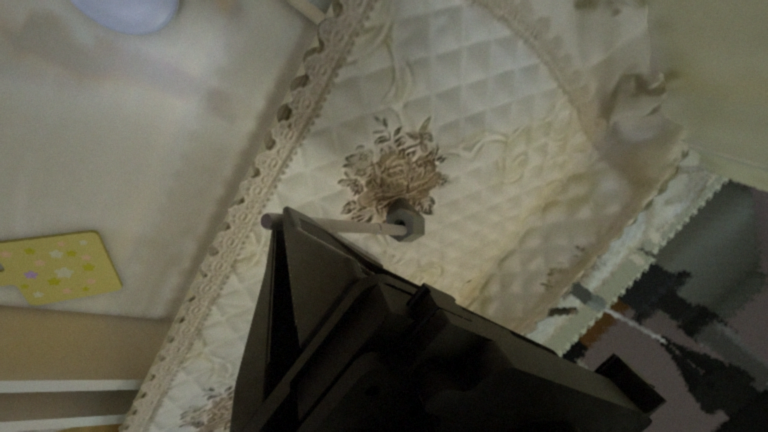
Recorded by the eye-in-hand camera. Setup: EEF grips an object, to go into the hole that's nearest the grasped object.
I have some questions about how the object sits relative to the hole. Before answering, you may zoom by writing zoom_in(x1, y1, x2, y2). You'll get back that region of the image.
zoom_in(360, 180, 460, 280)
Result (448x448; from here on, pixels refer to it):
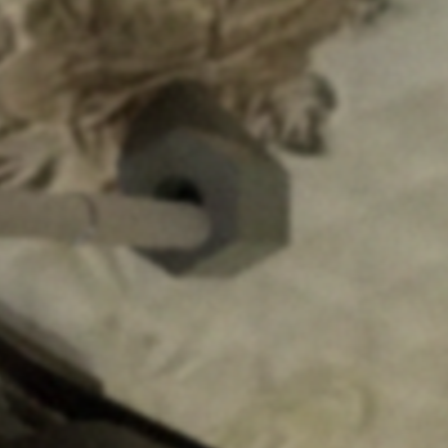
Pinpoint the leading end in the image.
(189, 226)
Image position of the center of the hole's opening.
(176, 202)
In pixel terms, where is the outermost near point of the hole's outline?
(201, 204)
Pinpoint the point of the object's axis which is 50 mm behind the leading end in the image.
(71, 217)
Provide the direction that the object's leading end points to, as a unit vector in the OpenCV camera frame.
[0.41, 0.07, 0.91]
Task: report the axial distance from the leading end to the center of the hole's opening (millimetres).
2.6 mm
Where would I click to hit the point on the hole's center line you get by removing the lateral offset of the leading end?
(170, 201)
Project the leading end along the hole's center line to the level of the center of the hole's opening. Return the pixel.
(194, 226)
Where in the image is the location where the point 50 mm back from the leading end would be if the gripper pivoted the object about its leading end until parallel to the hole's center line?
(69, 215)
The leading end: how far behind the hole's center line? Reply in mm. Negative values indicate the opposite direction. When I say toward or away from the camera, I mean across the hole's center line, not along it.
-4.2
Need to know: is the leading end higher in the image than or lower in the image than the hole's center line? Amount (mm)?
lower, 4.1 mm
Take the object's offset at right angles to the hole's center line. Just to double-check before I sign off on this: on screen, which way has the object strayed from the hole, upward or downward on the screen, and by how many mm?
Downward, 4.1 mm
